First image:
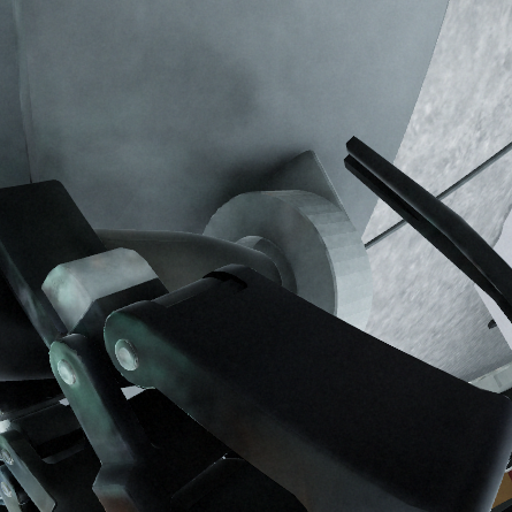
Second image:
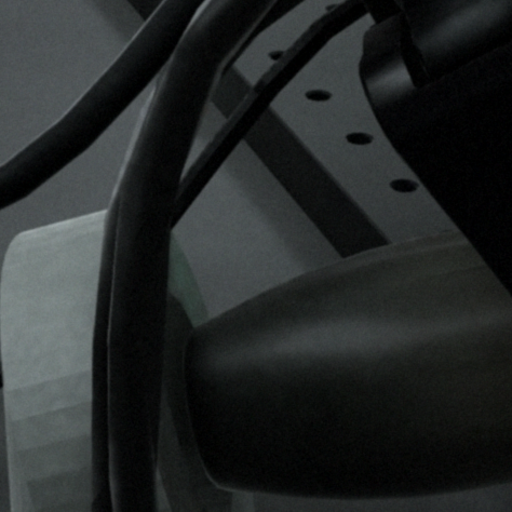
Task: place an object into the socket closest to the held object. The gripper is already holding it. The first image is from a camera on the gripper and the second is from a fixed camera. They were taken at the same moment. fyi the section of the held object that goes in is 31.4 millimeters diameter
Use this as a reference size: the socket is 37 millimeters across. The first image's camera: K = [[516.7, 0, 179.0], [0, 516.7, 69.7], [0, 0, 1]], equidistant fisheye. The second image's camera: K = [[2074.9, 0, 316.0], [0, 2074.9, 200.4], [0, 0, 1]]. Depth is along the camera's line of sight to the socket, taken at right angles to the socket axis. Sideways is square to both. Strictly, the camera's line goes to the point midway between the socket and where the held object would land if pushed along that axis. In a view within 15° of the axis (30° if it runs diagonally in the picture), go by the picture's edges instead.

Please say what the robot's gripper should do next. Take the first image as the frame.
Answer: Swing the object's back end 3° down in the image, pivoting on its leading end. Shift the object 2.6 mm away from the camera. Then push it straight in.
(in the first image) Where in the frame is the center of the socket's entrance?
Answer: (255, 290)
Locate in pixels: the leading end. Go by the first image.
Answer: (257, 288)
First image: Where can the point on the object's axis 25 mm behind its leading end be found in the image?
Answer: (196, 294)
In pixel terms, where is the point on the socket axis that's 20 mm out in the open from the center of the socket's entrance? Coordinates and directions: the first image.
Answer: (208, 299)
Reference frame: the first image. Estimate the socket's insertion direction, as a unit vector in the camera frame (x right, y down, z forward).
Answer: [0.81, 0.13, 0.58]
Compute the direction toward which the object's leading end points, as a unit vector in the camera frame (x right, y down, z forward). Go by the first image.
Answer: [0.81, 0.19, 0.55]
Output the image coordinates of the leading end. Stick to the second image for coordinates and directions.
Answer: (201, 410)
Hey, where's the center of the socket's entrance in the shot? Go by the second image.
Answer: (196, 408)
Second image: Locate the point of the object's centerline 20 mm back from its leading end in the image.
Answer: (327, 386)
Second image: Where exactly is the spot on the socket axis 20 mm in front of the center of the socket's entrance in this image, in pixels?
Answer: (319, 376)
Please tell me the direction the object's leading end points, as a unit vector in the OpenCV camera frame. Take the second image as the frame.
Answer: [-0.97, 0.20, 0.13]
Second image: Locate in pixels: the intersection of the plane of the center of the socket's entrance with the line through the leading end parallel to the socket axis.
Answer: (193, 411)
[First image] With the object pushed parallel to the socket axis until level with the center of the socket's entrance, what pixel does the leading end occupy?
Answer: (260, 288)
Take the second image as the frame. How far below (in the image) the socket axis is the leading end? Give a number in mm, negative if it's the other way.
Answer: 0.5
